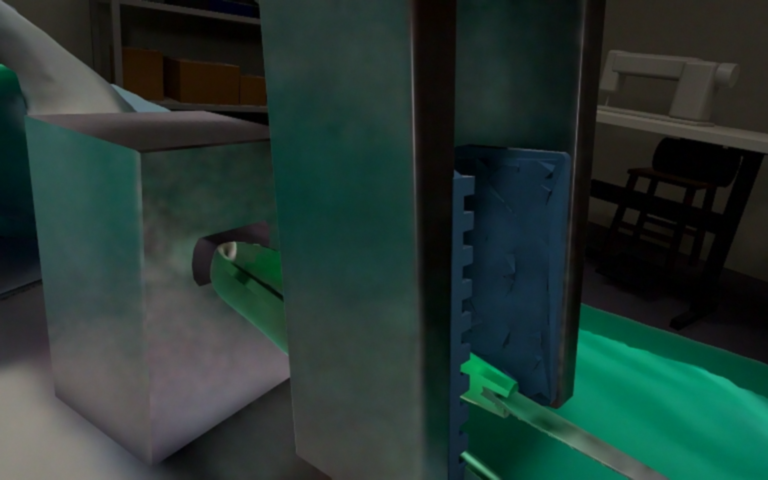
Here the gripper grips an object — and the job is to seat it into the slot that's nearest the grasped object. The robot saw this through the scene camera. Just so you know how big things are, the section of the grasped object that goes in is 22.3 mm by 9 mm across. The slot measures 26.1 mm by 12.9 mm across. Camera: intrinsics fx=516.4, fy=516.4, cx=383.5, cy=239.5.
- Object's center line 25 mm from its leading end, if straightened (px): (306, 289)
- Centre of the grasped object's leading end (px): (229, 257)

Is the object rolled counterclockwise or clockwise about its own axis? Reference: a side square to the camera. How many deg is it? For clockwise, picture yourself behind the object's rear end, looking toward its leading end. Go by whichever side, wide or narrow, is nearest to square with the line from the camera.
32 degrees counterclockwise

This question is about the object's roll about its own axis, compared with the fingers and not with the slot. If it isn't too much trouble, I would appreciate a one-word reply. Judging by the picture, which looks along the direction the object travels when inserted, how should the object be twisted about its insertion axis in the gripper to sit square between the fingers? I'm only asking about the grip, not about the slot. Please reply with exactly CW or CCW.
CCW

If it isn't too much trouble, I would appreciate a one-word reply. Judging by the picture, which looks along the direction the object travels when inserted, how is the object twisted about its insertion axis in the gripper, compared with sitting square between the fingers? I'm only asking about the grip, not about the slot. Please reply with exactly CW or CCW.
CW
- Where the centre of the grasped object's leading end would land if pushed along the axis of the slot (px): (222, 254)
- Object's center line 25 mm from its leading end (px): (285, 294)

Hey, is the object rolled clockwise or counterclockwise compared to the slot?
Clockwise

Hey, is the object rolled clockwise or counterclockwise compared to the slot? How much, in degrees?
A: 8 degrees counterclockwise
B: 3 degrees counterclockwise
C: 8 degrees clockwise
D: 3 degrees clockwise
C

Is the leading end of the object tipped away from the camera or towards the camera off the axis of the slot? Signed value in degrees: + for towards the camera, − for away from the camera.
-13

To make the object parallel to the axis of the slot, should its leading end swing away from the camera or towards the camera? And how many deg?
13 degrees towards
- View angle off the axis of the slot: 47 degrees
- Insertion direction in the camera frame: [-0.84, -0.27, 0.47]

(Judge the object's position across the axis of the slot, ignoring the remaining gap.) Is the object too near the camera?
Yes

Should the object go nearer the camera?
No

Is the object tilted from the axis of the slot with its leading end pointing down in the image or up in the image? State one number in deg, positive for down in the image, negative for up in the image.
-6

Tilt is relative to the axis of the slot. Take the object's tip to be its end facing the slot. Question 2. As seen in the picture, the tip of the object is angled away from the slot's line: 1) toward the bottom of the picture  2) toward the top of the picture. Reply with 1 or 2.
2
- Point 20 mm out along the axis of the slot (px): (292, 275)
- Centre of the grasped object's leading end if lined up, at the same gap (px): (240, 254)
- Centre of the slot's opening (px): (233, 252)
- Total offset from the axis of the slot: 3.6 mm
